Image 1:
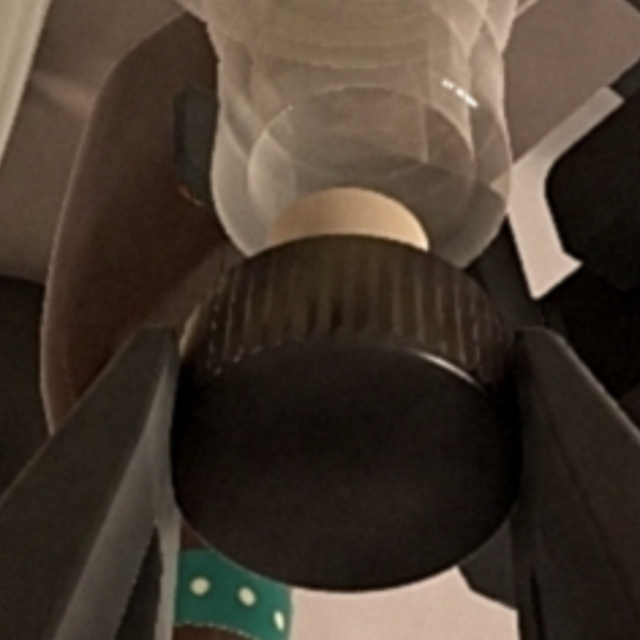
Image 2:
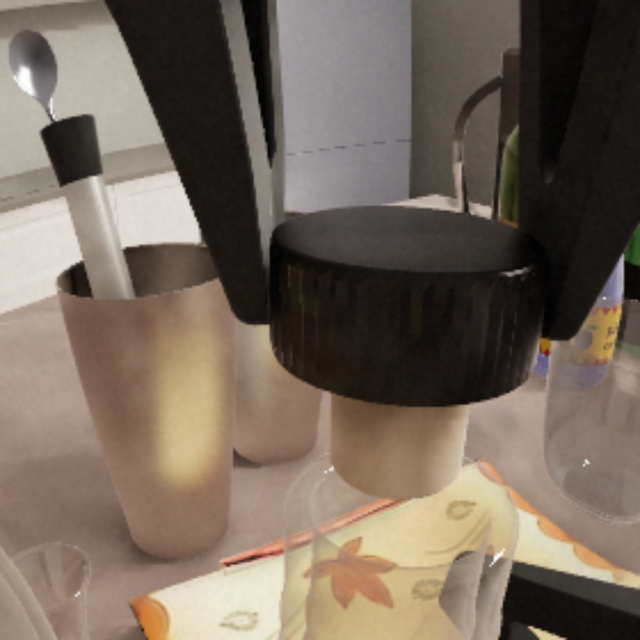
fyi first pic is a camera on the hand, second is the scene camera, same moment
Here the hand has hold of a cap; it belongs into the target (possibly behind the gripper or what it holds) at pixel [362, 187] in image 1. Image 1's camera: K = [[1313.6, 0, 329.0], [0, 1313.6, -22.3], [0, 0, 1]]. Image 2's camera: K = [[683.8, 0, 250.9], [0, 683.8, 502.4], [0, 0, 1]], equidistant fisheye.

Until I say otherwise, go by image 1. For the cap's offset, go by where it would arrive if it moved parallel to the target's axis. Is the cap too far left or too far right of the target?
left

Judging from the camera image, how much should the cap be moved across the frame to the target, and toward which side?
2 mm toward the right

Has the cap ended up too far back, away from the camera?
Yes
